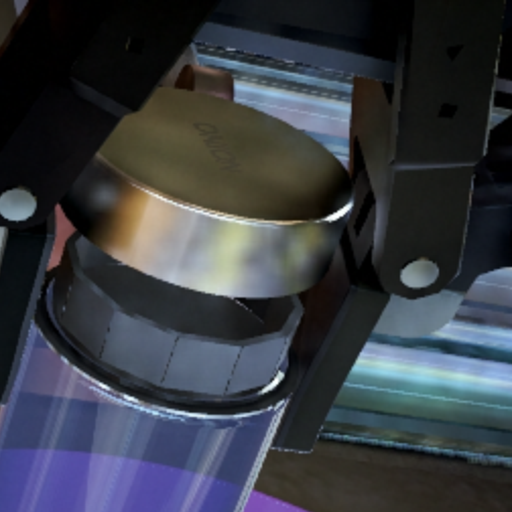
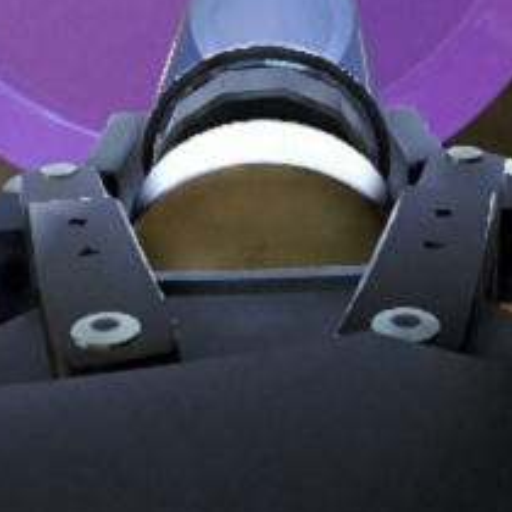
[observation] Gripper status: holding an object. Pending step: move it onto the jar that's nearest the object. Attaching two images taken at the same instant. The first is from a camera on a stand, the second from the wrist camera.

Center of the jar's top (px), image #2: (264, 192)
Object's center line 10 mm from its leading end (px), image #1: (212, 163)
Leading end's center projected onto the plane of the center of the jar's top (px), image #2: (264, 221)
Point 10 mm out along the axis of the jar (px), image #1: (204, 218)
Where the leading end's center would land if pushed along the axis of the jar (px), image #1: (181, 256)
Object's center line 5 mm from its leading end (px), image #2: (263, 259)
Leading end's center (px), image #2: (263, 242)
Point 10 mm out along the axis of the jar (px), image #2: (263, 224)
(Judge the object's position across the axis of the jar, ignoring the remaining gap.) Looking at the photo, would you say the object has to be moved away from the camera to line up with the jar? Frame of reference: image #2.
No
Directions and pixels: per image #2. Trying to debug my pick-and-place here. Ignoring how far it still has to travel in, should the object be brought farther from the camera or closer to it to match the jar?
Closer
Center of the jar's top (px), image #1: (185, 274)
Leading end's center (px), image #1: (193, 220)
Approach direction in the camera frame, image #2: [0.08, -0.33, 0.94]
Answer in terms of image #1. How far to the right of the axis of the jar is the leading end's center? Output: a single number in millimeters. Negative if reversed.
-1
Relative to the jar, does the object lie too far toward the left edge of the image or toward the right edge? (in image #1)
It lies too far toward the left edge.
